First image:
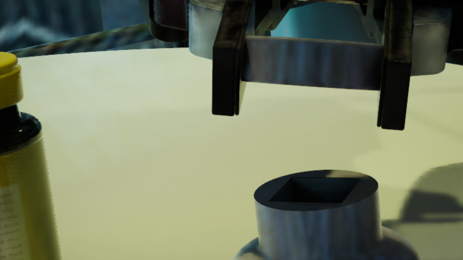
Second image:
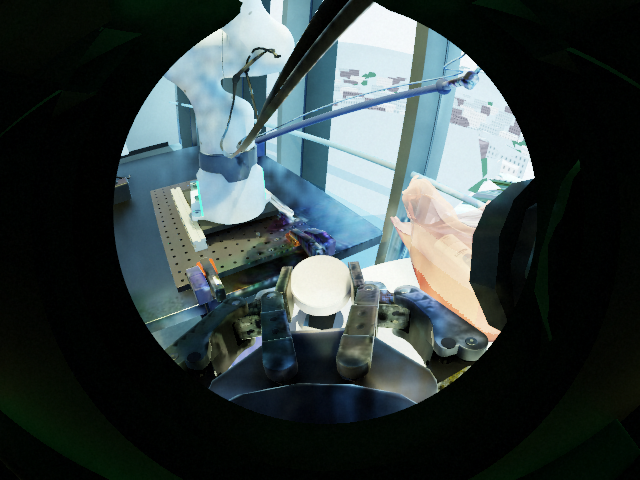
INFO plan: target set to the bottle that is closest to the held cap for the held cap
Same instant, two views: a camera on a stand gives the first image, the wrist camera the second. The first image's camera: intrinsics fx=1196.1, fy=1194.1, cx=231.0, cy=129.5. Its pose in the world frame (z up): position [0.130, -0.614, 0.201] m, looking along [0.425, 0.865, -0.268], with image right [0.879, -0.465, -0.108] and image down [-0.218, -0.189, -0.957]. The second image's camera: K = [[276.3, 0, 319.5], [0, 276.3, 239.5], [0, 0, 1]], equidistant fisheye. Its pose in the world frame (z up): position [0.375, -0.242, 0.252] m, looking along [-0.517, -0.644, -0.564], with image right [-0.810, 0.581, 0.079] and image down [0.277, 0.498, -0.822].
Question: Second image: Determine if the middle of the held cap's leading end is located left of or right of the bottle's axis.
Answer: Left
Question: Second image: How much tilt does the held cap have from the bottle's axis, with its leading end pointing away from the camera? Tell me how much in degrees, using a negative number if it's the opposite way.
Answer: +15
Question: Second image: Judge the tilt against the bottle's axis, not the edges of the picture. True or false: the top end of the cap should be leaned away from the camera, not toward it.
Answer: True
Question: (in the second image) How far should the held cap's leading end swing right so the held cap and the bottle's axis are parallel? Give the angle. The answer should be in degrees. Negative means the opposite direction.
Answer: -7
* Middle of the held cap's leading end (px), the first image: (312, 85)
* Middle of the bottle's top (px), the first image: (315, 189)
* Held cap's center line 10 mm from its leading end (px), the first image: (314, 49)
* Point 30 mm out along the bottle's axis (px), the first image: (305, 85)
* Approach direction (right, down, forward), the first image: [0.11, 0.96, 0.27]
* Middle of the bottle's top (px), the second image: (320, 318)
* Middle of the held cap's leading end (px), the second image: (321, 289)
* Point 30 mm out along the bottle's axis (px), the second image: (324, 289)
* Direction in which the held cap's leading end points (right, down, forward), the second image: [0.06, 0.66, 0.75]
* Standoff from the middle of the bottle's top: 30 mm
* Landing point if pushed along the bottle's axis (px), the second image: (318, 317)
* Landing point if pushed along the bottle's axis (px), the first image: (321, 189)
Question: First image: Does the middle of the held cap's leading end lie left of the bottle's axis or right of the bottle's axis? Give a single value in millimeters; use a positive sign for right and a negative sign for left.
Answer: +2
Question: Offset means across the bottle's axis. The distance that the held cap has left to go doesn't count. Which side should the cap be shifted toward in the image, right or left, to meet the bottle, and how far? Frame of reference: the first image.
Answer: Left, 2 mm
